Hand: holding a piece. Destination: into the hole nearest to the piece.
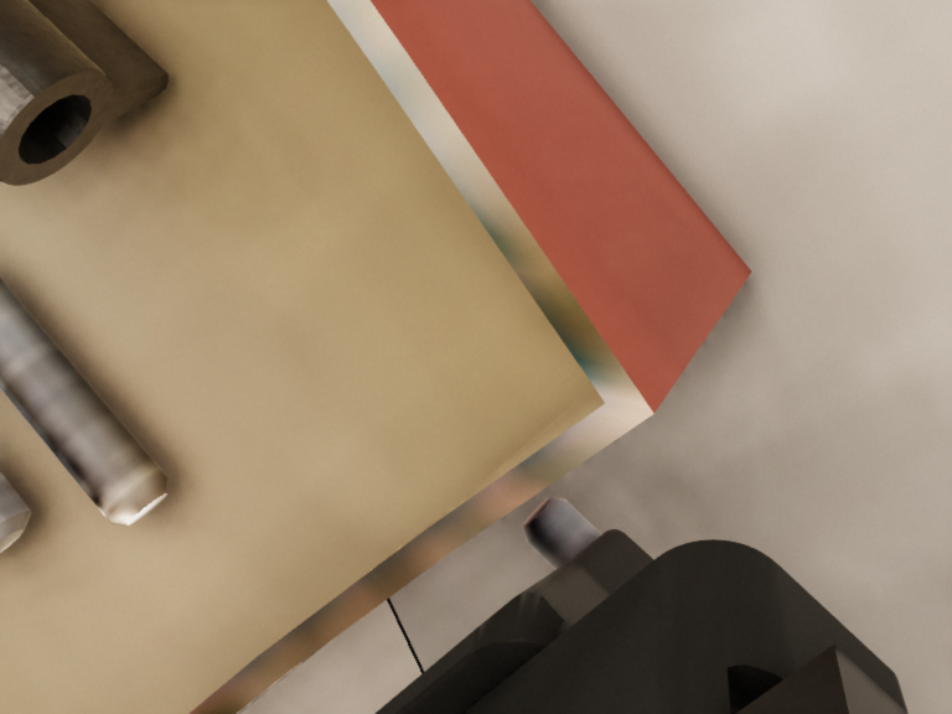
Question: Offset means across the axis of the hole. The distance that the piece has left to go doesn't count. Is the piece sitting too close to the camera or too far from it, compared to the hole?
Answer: Too close

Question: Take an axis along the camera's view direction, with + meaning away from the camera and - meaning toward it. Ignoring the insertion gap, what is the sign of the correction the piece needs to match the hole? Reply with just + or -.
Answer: +

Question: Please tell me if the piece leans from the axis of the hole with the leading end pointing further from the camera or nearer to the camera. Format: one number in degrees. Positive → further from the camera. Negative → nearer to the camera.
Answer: -7.4

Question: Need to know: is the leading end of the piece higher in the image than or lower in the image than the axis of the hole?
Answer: Higher
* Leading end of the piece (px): (537, 511)
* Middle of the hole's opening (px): (55, 129)
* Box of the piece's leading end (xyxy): [518, 492, 556, 531]
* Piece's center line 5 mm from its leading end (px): (561, 535)
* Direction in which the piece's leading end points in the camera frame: [-0.72, -0.70, -0.03]

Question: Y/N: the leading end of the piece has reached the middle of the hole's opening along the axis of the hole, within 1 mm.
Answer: No
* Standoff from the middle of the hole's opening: 93.8 mm
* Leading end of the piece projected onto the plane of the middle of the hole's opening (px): (89, 86)
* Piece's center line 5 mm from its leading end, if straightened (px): (562, 535)
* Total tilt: 7.4°
